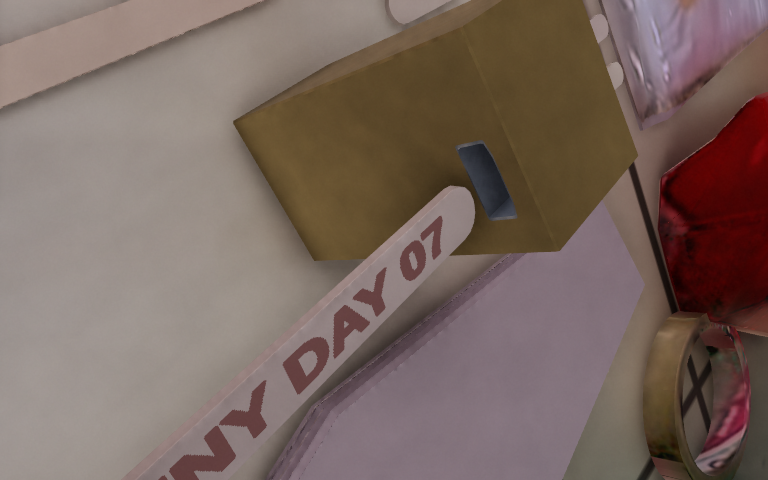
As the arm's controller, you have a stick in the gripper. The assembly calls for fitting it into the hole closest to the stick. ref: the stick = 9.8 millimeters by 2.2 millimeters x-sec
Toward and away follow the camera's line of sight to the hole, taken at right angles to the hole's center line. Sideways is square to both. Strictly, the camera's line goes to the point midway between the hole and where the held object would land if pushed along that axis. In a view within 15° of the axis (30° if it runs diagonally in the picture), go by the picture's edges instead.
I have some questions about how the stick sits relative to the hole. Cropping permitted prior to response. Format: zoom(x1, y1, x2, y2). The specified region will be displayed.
zoom(320, 100, 590, 370)
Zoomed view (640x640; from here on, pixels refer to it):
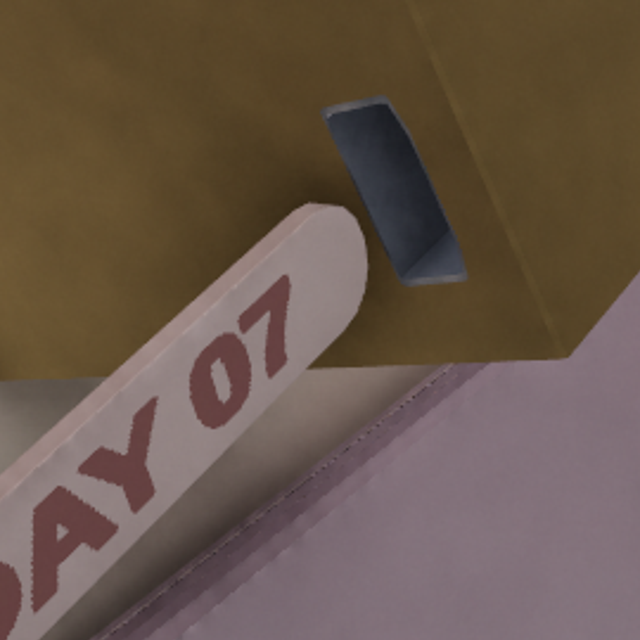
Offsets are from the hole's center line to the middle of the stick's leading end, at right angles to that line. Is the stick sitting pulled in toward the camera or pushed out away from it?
Pushed out away from the camera, 4 mm.
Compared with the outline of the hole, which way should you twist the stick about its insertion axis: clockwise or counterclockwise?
Twist it counterclockwise.
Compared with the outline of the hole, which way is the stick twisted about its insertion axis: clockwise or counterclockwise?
It's twisted clockwise.
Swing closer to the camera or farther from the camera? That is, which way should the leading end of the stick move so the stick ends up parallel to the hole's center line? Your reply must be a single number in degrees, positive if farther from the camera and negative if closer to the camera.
0
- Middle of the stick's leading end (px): (354, 237)
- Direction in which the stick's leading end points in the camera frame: [0.62, -0.55, 0.56]
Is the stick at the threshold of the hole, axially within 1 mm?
No
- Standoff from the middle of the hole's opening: 3 mm
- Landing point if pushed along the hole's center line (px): (373, 219)
